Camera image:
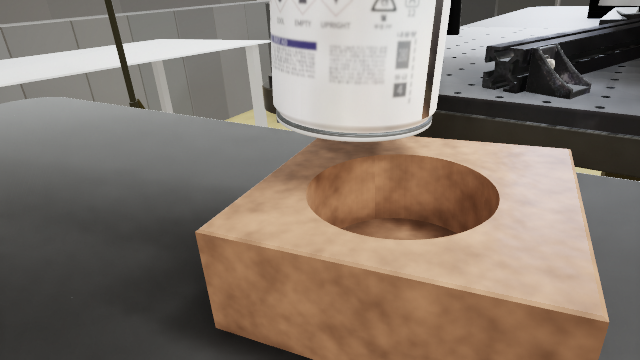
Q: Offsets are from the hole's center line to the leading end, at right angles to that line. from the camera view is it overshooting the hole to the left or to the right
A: to the left
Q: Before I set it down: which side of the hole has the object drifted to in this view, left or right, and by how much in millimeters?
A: Left, 15.9 millimeters
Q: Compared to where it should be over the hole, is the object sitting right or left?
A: left
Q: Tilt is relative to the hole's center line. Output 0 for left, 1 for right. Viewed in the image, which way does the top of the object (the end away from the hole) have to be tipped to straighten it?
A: 0
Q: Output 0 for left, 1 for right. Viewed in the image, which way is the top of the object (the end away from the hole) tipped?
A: 1
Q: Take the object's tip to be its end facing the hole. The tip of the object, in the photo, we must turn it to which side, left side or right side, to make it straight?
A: right
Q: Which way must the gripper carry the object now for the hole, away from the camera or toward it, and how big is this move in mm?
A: Toward the camera, 29.9 mm.
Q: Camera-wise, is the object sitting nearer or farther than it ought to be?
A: farther
